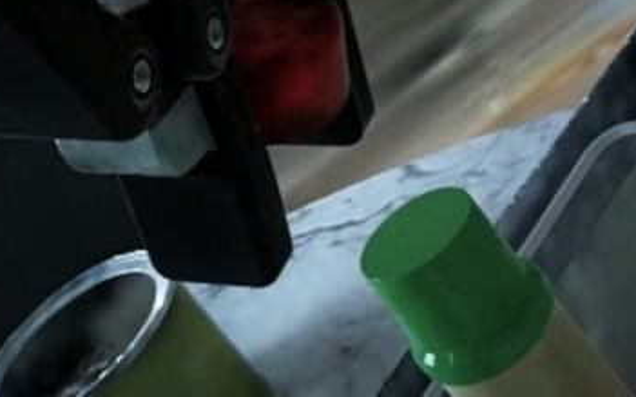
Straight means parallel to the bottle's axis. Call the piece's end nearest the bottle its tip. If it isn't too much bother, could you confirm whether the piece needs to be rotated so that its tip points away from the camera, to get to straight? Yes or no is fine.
No
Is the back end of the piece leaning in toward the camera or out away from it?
toward
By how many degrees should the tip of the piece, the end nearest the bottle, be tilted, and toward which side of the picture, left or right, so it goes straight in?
22° to the right
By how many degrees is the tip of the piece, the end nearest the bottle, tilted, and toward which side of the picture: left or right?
22° to the left
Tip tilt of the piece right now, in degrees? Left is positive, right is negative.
+22°
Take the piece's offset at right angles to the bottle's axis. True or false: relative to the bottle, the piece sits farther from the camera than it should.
False
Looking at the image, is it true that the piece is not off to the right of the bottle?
Yes
